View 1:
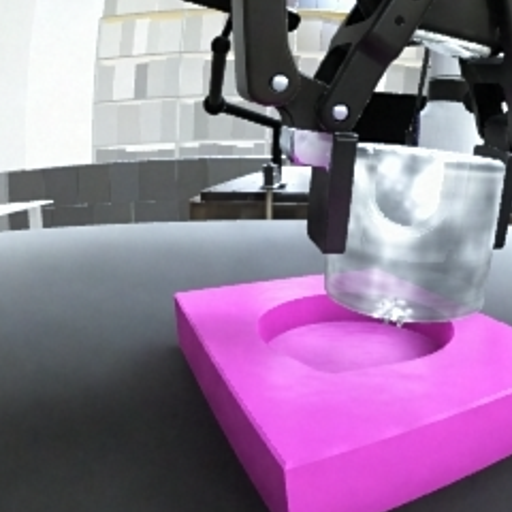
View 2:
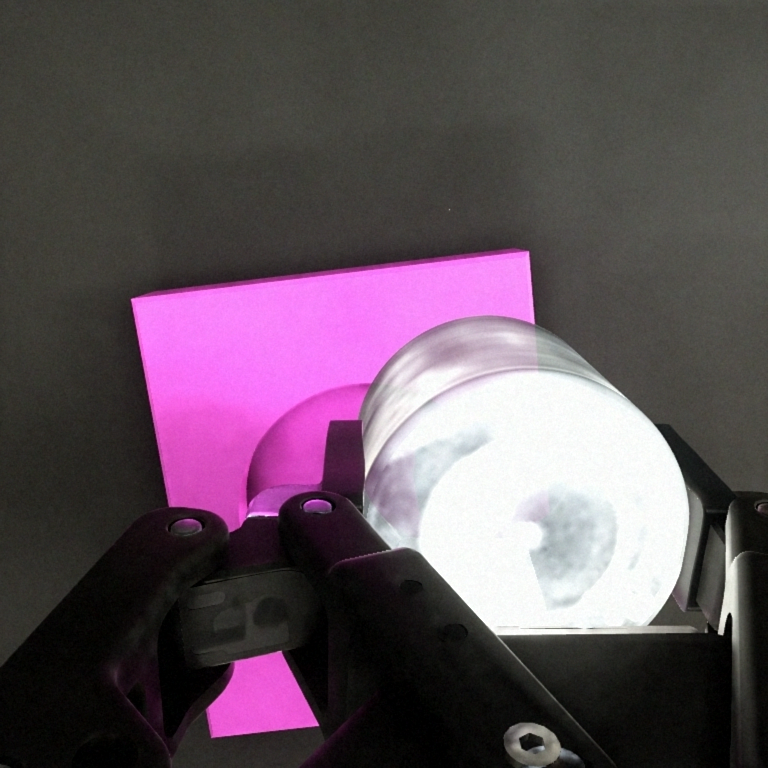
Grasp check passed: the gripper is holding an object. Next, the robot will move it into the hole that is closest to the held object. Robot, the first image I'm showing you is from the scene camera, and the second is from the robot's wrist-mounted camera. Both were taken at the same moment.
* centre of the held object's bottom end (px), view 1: (402, 291)
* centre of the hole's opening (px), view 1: (353, 325)
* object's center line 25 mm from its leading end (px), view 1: (410, 223)
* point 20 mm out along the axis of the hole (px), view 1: (355, 261)
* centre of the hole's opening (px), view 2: (361, 517)
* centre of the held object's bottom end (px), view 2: (475, 448)
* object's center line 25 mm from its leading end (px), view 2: (492, 490)
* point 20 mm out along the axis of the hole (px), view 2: (359, 551)
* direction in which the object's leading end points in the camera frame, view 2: [-0.03, -0.26, 0.96]
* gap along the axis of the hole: 2.9 mm
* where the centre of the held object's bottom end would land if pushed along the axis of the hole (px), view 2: (473, 445)
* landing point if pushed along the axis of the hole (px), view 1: (402, 299)
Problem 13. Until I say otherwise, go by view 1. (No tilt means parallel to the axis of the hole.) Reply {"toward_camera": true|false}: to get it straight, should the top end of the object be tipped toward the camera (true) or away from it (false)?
{"toward_camera": false}
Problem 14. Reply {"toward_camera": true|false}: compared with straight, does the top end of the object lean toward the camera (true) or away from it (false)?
{"toward_camera": true}
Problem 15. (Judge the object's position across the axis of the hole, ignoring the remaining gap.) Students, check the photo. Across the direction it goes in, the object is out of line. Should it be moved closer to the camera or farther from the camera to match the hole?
Closer
